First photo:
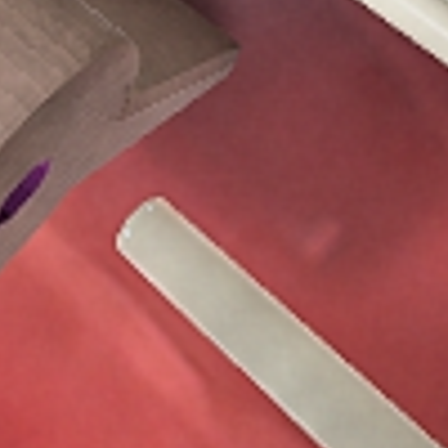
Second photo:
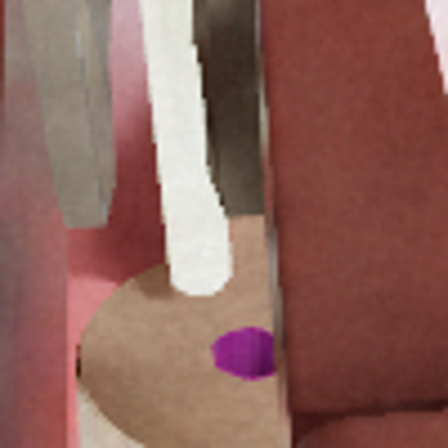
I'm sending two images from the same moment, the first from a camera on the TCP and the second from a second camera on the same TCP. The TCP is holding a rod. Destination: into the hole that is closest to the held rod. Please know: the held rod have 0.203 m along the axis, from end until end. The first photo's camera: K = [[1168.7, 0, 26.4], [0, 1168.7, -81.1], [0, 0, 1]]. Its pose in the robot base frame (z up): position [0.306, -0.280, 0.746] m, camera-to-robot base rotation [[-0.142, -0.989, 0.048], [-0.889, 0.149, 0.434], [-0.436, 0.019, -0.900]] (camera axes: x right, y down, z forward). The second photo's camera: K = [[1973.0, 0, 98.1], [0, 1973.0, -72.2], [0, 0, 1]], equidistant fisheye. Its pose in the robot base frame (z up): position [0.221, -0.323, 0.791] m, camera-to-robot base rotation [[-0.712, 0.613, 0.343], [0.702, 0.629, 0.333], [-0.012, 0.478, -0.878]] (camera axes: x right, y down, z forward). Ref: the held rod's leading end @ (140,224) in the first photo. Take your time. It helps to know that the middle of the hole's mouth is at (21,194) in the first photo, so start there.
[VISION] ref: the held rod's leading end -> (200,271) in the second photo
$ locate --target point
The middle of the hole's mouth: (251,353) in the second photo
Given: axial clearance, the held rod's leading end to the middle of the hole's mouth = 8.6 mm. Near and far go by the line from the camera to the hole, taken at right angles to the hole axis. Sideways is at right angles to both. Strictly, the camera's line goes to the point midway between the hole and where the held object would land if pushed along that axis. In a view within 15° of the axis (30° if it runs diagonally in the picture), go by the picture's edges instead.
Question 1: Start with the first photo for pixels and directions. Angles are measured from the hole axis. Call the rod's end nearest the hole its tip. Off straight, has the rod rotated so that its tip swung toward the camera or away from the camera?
Away from the camera

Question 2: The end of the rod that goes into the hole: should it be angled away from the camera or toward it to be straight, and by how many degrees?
Toward the camera, 15°

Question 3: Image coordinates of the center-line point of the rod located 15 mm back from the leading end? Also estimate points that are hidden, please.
(298,370)

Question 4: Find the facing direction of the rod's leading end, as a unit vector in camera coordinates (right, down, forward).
[-0.64, -0.50, 0.58]

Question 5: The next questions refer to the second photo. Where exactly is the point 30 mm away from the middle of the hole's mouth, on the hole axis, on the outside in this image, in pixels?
(259,50)

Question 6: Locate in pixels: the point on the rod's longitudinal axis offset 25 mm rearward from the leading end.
(181,62)

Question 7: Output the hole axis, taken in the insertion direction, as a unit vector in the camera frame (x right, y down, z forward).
[0.02, 0.88, 0.48]

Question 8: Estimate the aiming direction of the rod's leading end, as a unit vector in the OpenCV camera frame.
[0.09, 0.73, 0.68]

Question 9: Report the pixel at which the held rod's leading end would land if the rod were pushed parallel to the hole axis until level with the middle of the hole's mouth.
(199,351)

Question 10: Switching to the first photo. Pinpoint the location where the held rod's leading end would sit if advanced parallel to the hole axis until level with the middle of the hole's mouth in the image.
(52,149)
